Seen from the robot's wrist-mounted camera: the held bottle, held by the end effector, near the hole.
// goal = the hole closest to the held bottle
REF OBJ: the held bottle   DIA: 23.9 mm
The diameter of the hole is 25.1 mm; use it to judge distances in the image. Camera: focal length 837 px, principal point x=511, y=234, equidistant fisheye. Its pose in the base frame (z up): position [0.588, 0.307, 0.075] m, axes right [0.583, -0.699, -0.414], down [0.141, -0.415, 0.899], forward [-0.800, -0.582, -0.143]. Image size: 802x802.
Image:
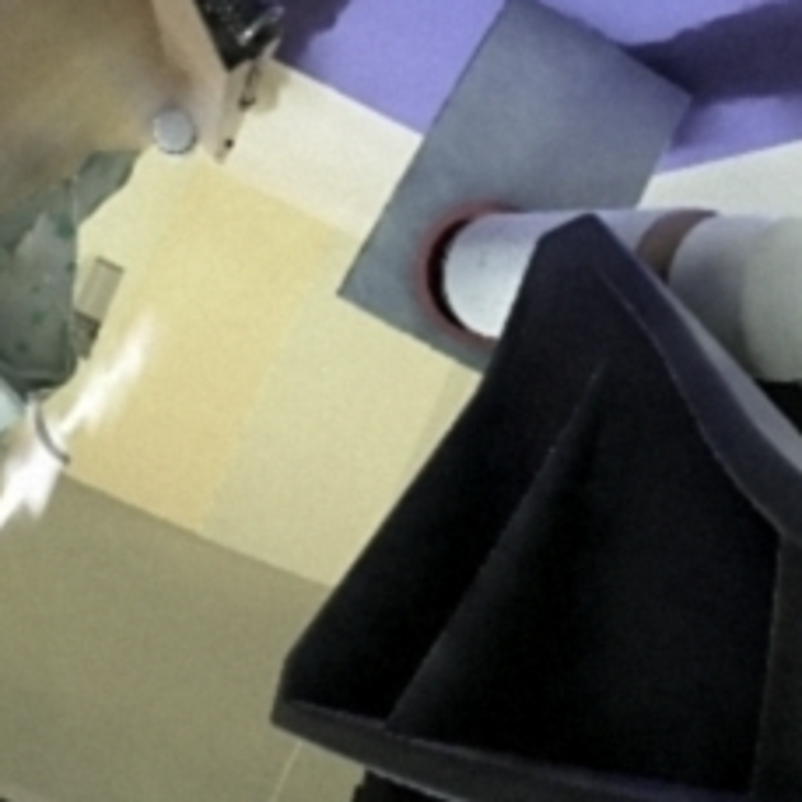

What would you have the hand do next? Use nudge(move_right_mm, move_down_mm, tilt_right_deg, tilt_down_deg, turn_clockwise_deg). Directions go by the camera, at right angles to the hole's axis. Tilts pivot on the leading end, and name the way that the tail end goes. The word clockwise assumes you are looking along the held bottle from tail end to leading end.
nudge(0.0, -0.3, -19, -3, 0)

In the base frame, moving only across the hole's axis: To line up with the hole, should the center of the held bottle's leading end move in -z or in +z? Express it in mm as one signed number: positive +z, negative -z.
0

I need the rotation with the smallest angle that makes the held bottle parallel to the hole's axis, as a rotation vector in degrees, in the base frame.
[2, -5, 18]

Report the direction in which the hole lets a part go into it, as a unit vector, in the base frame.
[-0.89, -0.45, 0.00]

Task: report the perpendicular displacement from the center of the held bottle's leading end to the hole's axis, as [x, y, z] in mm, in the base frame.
[-0.1, 0.1, -0.3]

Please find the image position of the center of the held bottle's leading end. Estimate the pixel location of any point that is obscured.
x=490, y=274

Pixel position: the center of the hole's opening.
x=487, y=273

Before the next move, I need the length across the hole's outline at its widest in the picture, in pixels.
123 px

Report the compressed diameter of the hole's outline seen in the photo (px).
120 px

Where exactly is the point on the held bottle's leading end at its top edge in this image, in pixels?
x=492, y=216

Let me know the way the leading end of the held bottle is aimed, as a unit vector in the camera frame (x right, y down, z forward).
[-0.51, 0.00, 0.86]

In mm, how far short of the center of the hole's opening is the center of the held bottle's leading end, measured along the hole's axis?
Hard to tell from nearly end-on: probably 0 to 9 mm. A side view would settle it.

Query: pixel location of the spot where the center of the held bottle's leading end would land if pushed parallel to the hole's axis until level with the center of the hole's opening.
x=487, y=275

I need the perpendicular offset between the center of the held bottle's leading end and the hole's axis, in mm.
0 mm
